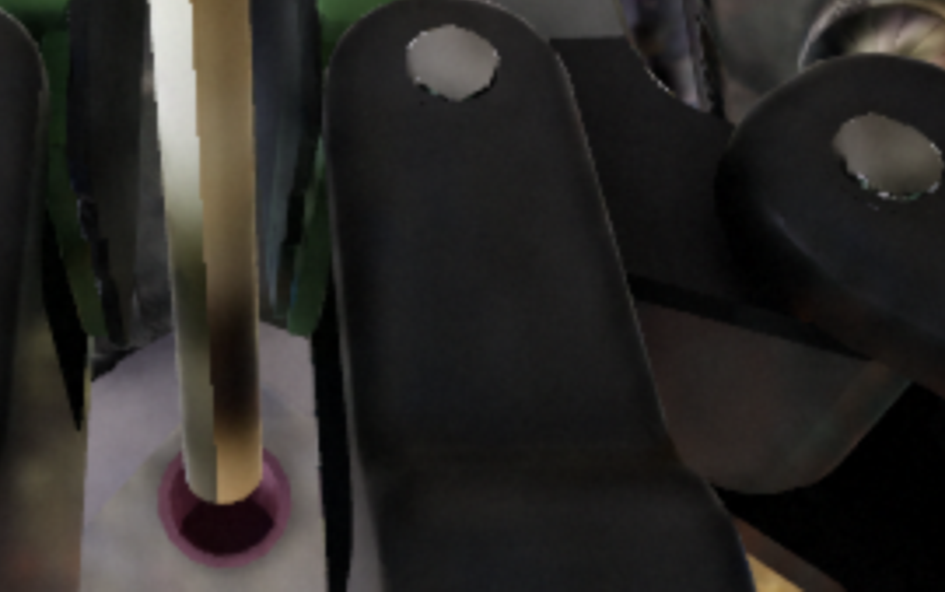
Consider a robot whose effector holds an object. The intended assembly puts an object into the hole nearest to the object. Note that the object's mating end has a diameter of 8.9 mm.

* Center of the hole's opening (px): (224, 498)
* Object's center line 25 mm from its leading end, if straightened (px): (216, 367)
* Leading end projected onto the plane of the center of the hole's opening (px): (225, 498)

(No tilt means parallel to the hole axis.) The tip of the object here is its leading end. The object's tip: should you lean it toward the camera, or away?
away

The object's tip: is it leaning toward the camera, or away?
toward
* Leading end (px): (223, 471)
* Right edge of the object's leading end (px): (262, 468)
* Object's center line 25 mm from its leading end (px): (216, 307)

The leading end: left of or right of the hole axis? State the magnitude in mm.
0 mm
